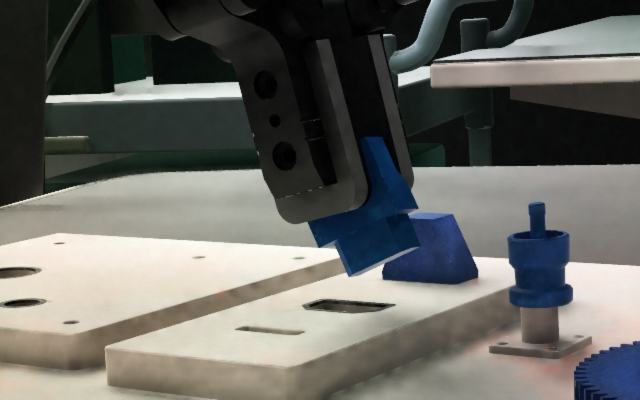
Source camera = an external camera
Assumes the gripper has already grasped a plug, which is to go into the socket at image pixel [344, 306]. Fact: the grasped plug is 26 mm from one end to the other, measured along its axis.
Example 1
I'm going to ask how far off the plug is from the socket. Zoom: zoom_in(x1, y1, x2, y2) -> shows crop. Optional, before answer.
zoom_in(240, 90, 510, 360)
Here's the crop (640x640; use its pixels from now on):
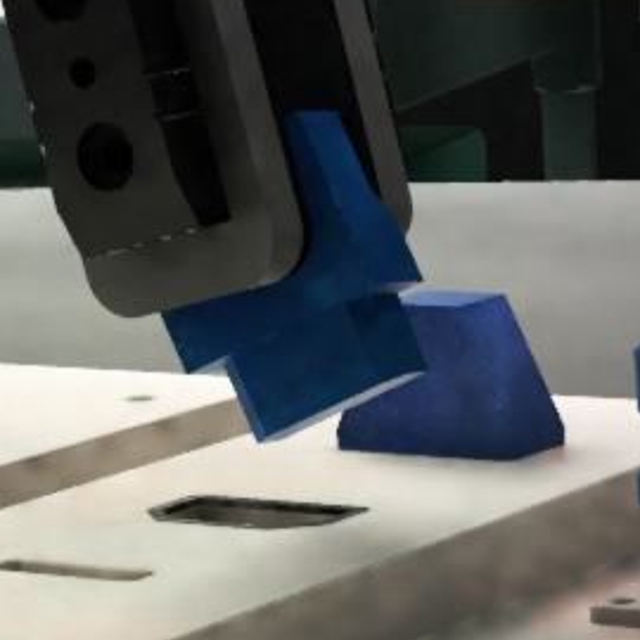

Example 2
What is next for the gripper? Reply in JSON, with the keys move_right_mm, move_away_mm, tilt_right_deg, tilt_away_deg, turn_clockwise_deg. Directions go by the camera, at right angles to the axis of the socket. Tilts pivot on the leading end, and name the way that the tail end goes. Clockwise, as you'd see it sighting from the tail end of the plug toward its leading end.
{"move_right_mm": -9.3, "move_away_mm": 9.4, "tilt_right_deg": 20, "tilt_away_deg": -15, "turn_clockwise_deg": 0}

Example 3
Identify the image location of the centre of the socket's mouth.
(247, 513)

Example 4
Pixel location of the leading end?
(339, 409)

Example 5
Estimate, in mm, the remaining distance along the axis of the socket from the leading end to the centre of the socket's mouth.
11.4 mm

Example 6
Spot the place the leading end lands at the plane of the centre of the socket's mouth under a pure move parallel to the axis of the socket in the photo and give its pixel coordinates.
(344, 527)

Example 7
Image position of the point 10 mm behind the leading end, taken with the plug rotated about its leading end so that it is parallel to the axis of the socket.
(333, 304)
